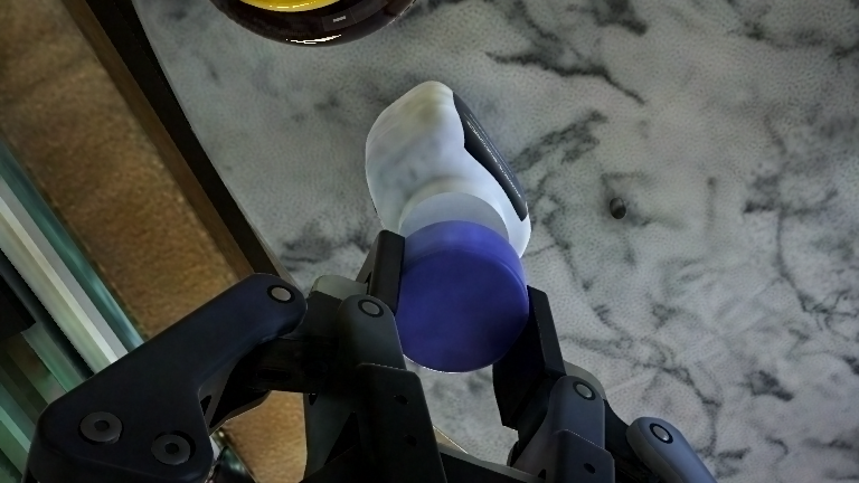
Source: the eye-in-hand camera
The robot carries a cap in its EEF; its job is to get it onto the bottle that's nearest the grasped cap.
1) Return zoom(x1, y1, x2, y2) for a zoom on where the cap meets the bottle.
zoom(360, 80, 630, 350)
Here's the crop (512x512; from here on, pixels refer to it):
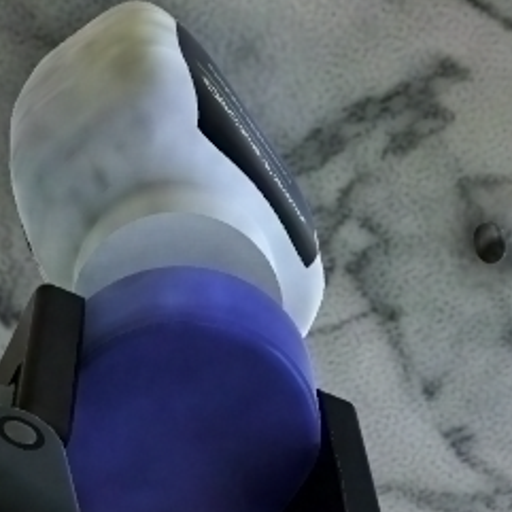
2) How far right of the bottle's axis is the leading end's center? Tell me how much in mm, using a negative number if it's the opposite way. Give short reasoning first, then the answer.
Leading end at [179, 388], bottle at [176, 316]
Gap along the axis ≈ 24.2 mm
Pushed straight on, it lands at [174, 326]
Its miss has a component of 2.8 px left
Scale that way ≈ 6.13 px/mm
Offset = 2.8 / 6.13 = 0.5 mm
=> -0.5
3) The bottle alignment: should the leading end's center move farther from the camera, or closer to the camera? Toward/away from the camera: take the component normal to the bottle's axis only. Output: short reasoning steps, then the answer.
Leading end at [179, 388], bottle at [176, 316]
Gap along the axis ≈ 24.2 mm
Pushed straight on, it lands at [174, 326]
Its miss has a component of 10.3 px farther from the camera
Scale that way ≈ 5.69 px/mm
Offset = 10.3 / 5.69 = 1.8 mm
=> Closer
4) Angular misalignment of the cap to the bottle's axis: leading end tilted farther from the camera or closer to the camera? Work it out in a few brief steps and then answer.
If it were straight, the cap would be seen about 24° from end-on
It's seen about 31° from end-on
Its rear end leans 31 - 24 = 7° farther from the camera, so its leading end points closer to the camera
=> Closer
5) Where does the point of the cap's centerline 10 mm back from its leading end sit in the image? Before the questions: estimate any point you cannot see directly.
[180, 424]
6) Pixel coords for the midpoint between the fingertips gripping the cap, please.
[171, 391]
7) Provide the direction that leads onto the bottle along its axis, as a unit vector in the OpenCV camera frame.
[0.00, -0.36, 0.93]
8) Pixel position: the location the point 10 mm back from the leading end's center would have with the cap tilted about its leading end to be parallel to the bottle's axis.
[181, 417]
